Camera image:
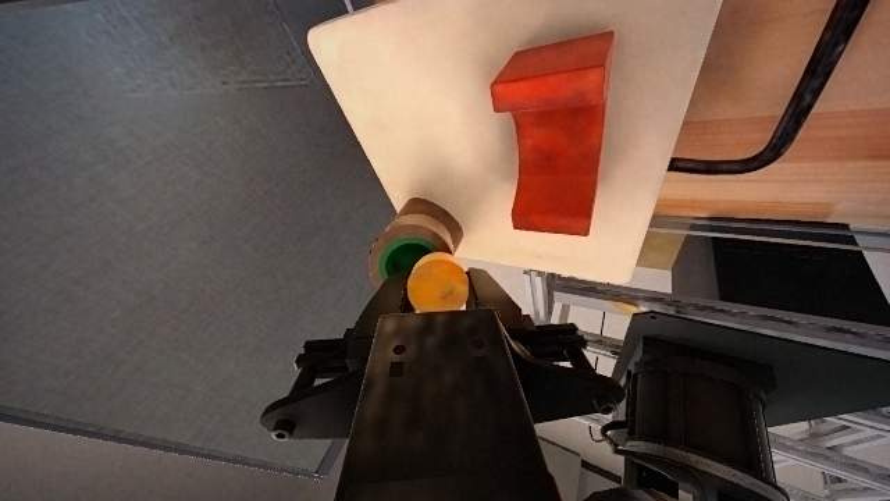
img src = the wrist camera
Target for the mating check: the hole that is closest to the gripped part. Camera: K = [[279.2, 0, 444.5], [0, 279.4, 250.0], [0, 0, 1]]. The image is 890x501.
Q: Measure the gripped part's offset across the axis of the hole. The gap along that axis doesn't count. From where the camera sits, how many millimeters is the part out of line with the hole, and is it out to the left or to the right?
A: 15 mm, to the right

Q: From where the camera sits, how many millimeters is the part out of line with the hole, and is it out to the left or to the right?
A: 15 mm, to the right

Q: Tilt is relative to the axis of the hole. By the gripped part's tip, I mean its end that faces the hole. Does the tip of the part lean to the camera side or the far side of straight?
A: It leans to the far side, by 10.4°.

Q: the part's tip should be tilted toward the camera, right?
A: yes

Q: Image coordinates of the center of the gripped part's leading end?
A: (438, 276)

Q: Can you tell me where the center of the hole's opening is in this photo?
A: (411, 267)

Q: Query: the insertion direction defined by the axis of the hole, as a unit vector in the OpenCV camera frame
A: [-0.01, -0.30, 0.95]

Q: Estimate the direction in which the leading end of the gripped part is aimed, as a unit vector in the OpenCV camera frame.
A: [-0.03, -0.12, 0.99]

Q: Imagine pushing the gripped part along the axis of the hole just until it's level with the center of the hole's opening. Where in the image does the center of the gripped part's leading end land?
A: (438, 272)
